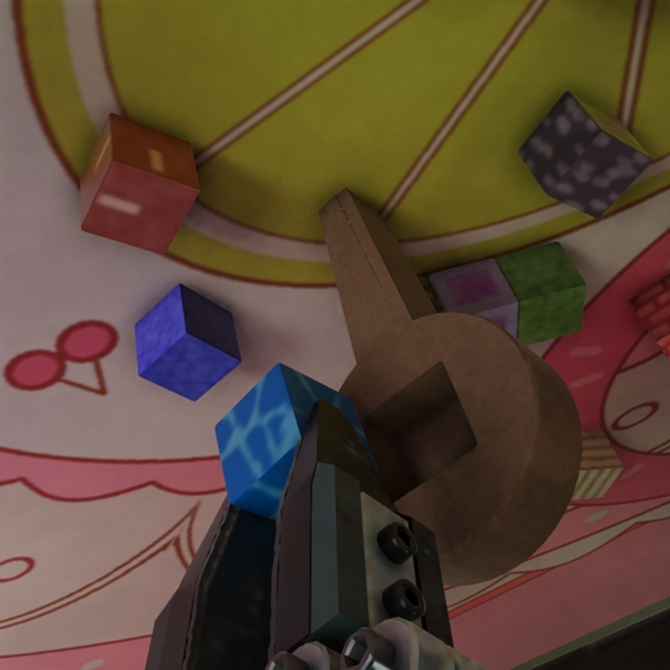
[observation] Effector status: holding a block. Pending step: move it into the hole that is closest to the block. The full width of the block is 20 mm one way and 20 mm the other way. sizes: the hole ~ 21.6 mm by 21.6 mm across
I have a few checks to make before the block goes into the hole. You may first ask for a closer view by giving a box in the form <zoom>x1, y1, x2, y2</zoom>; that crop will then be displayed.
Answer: <zoom>170, 260, 580, 670</zoom>
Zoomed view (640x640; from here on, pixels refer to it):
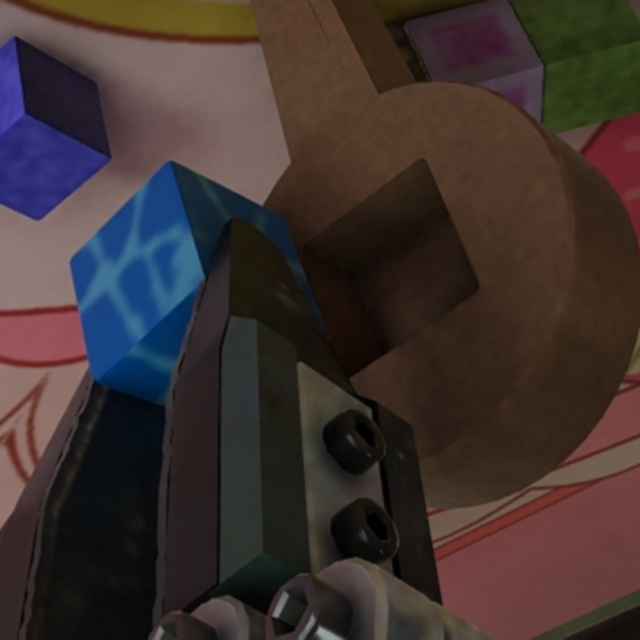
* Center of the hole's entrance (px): (384, 266)
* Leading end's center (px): (252, 320)
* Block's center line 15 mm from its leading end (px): (162, 282)
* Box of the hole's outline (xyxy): [300, 155, 481, 382]
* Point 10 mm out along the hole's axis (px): (335, 238)
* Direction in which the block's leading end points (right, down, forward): [0.70, 0.40, 0.59]
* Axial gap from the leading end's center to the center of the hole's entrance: 8.2 mm
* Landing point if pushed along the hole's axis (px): (294, 339)
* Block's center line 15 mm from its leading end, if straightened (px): (168, 281)
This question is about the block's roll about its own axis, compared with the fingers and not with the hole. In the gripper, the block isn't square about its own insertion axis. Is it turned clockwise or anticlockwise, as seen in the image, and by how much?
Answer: anticlockwise, 2°
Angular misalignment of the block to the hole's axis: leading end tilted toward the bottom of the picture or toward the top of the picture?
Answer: Up
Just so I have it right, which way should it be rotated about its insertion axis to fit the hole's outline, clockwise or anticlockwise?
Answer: Clockwise
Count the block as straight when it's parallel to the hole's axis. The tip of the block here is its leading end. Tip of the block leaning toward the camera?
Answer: Yes
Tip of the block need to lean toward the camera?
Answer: No
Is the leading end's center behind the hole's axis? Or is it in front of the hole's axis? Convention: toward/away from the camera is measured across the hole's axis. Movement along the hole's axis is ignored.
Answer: Behind
